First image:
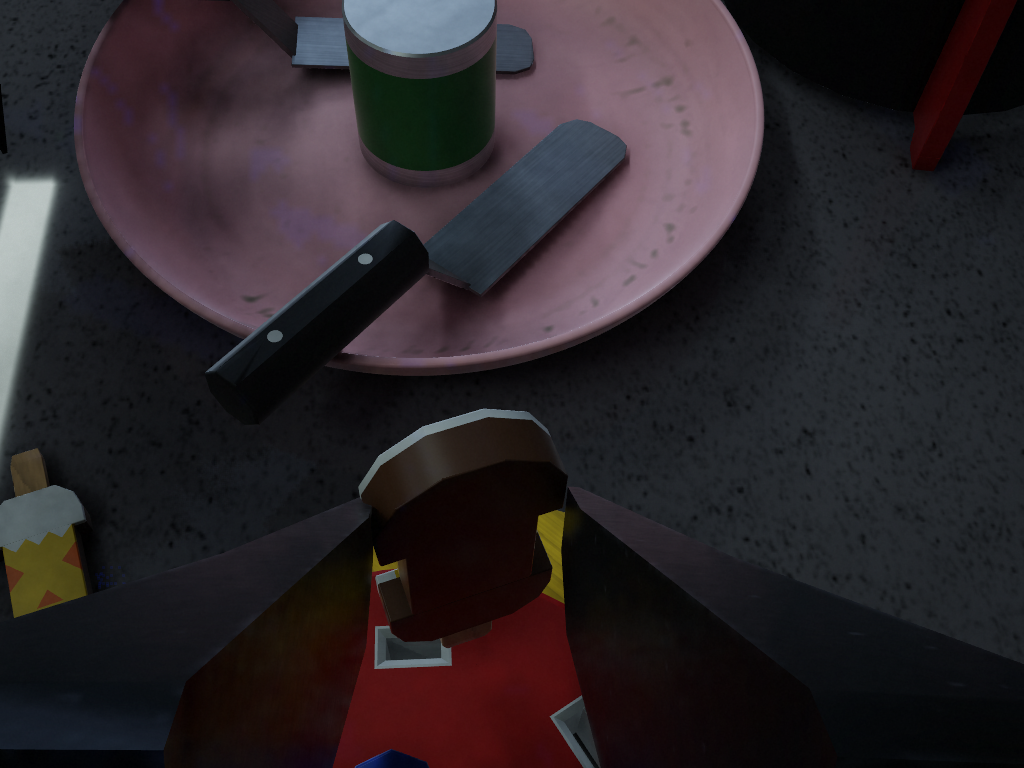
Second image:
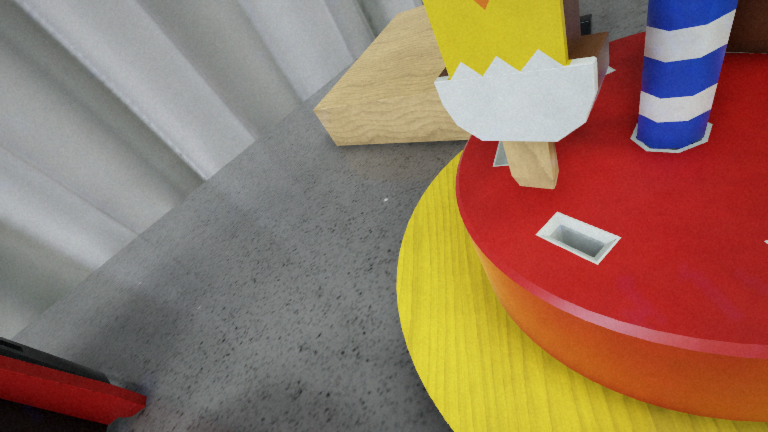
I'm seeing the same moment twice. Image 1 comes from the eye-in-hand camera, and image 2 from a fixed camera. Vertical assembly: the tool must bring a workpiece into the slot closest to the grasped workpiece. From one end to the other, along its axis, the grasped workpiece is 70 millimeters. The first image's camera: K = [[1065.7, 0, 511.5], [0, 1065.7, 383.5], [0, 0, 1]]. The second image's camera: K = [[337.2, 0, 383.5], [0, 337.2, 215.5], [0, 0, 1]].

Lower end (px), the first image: (464, 638)
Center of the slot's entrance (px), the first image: (413, 645)
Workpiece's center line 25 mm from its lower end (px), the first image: (464, 584)
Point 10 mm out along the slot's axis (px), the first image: (410, 627)
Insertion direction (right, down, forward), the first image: [-0.03, 0.53, 0.85]
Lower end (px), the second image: (537, 185)
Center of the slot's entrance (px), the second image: (575, 236)
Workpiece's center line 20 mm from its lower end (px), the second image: (520, 110)
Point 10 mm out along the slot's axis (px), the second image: (572, 205)
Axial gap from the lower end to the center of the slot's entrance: 9.2 mm
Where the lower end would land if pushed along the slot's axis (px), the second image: (542, 212)
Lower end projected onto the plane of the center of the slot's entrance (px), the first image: (465, 655)
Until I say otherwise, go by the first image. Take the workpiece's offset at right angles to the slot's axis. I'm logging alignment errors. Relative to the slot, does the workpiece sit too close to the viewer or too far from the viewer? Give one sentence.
It sits too close to the viewer.
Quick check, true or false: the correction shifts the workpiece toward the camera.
False
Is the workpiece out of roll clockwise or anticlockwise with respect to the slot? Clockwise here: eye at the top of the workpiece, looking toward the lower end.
Anticlockwise
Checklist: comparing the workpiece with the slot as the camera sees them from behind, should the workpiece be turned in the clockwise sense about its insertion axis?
Yes
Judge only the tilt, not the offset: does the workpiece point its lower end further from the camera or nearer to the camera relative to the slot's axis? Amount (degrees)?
1° nearer
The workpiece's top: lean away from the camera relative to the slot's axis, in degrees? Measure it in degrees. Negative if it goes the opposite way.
+1
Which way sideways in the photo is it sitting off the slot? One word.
right
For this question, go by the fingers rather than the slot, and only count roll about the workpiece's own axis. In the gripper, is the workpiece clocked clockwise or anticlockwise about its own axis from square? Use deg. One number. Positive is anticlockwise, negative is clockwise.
+20
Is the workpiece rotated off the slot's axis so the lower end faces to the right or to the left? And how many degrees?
1° left
